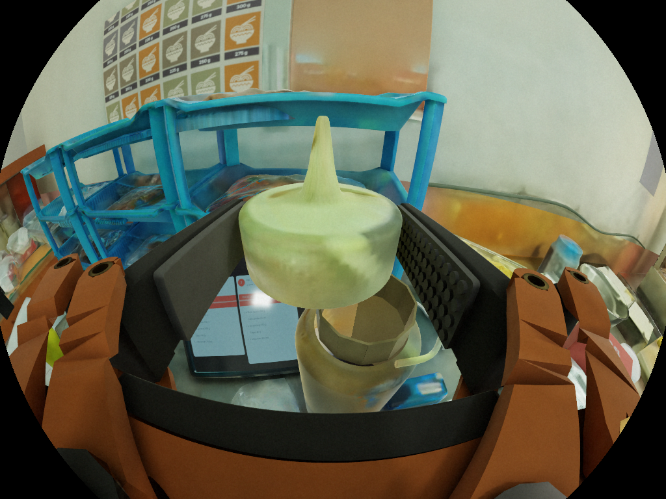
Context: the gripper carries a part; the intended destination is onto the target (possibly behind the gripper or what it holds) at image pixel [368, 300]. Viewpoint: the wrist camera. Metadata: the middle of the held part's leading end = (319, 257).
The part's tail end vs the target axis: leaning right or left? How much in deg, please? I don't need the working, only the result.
Left, 1.0°
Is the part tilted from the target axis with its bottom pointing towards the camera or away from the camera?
Towards
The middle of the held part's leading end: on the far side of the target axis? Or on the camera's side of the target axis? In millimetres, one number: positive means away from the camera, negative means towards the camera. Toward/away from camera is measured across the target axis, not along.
-7.4
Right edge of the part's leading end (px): (391, 264)
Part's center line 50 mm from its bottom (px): (322, 141)
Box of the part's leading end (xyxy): [247, 225, 392, 310]
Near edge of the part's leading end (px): (303, 309)
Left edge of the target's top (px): (316, 294)
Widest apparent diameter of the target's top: 102 px
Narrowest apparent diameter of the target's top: 76 px
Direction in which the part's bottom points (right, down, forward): [-0.04, 0.85, 0.53]
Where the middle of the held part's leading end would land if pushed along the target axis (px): (319, 304)
